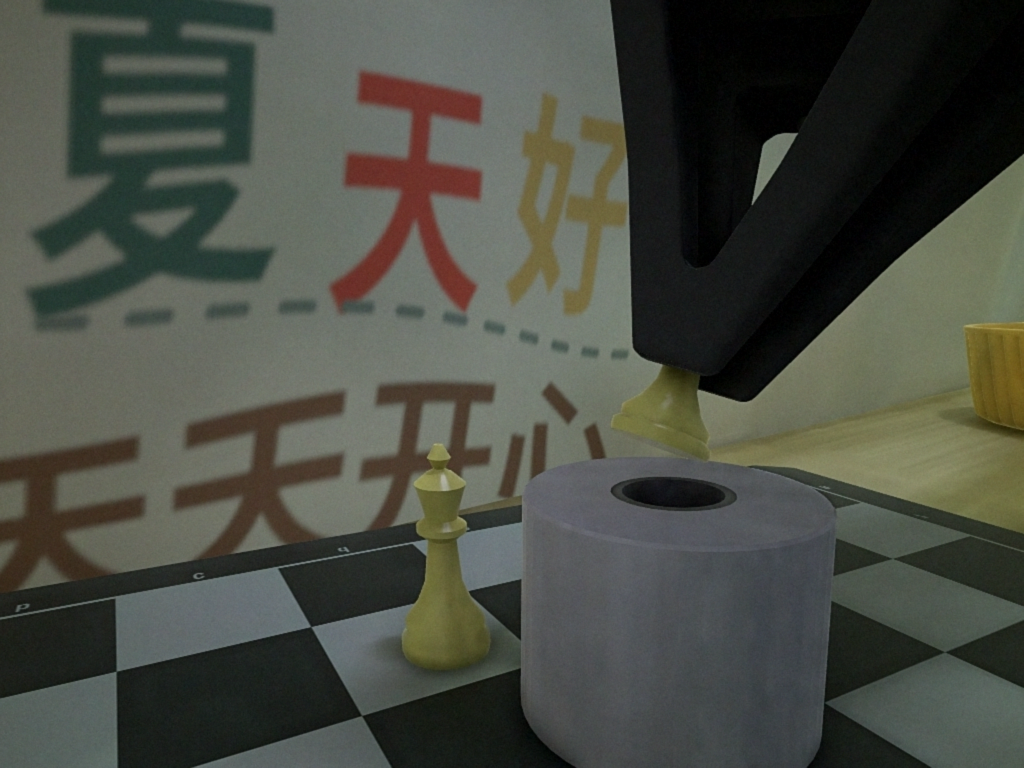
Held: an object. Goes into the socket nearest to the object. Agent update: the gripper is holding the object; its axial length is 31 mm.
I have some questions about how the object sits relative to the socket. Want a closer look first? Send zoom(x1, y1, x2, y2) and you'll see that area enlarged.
zoom(520, 350, 810, 640)
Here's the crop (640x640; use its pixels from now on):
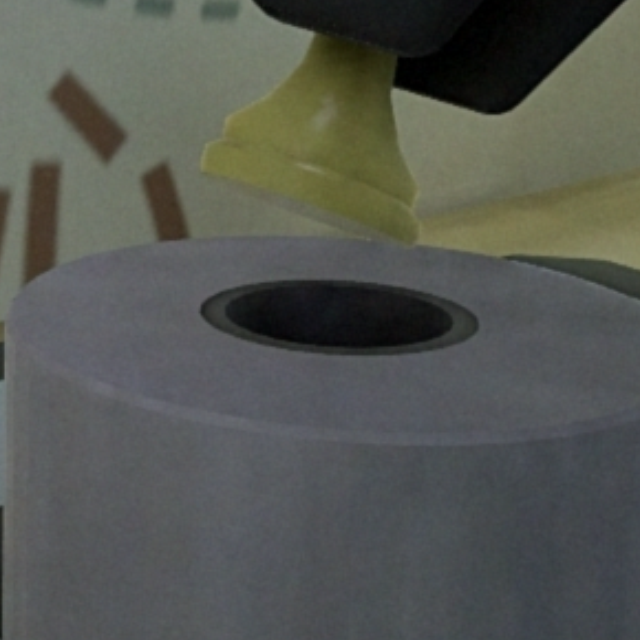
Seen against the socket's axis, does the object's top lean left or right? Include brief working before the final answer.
Leading end at (304, 210)
10 mm back along its center line: (349, 83)
If it were straight, that would be at (309, 76)
The difference has a component of 40.5 px right
At about 13.89 px/mm, that's 40.5 / 13.89 = 2.9 mm
Its top leans asin(2.9 / 10) = 17° that way, so its leading end points left
Final answer: Right
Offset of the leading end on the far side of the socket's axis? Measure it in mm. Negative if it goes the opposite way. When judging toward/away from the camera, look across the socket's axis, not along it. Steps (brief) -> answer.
Leading end at (304, 210), socket at (337, 314)
Gap along the axis ≈ 9.5 mm
Pushed straight in, it lands at (300, 333)
Its miss has a component of 21.8 px closer to the camera
Scale that way ≈ 3.79 px/mm
Offset = 21.8 / 3.79 = 5.8 mm
Final answer: -5.8
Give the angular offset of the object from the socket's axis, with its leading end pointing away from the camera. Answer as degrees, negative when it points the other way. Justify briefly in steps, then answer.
If it were straight, the object would be seen about 77° from end-on
It's seen about 94° from end-on
Its top leans 94 - 77 = 17° farther from the camera, so its leading end points closer to the camera
Final answer: -17
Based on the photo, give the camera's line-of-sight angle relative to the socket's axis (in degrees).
74
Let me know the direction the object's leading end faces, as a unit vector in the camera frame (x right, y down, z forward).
[-0.35, 0.93, -0.08]
